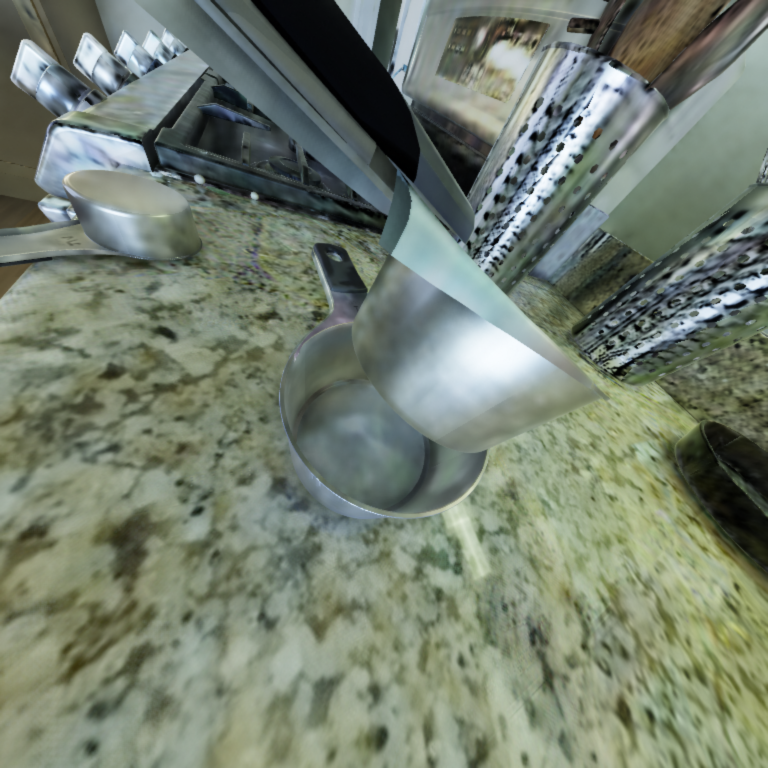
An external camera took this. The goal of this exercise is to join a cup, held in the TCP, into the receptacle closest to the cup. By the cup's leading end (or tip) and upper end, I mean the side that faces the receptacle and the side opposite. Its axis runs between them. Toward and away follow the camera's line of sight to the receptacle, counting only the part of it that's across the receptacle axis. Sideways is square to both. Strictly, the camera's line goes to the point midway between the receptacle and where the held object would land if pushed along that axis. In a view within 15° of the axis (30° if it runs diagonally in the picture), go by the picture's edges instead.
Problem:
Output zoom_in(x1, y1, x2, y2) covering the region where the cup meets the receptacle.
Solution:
zoom_in(110, 170, 560, 620)
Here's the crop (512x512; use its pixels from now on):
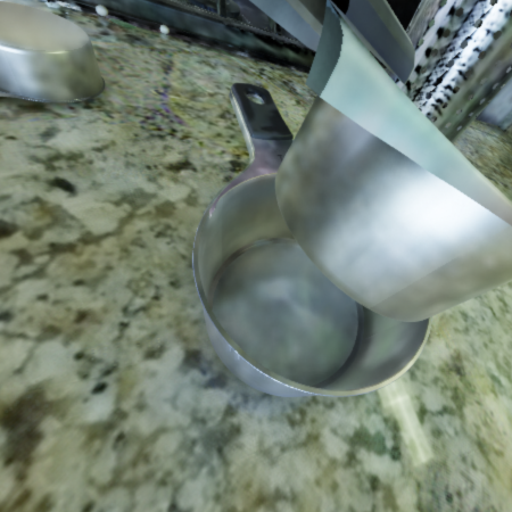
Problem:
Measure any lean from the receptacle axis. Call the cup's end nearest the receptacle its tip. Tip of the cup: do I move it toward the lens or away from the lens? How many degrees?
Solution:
Away from the lens, 17°
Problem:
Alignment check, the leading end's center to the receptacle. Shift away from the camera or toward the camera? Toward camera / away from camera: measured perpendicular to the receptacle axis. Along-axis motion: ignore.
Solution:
Toward
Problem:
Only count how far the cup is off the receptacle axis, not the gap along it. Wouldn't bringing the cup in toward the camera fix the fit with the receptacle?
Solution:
Yes
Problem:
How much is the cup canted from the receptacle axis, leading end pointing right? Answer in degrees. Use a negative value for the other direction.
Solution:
-8
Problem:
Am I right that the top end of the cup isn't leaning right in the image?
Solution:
No
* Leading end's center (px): (357, 232)
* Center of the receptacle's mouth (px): (327, 254)
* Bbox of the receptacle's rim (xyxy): [198, 173, 429, 388]
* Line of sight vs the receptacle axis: 41°
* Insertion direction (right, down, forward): [-0.34, 0.56, 0.75]
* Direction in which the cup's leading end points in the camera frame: [-0.57, 0.62, 0.54]
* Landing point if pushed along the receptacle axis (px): (342, 252)
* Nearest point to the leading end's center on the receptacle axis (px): (342, 234)
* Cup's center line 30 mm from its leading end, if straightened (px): (416, 158)
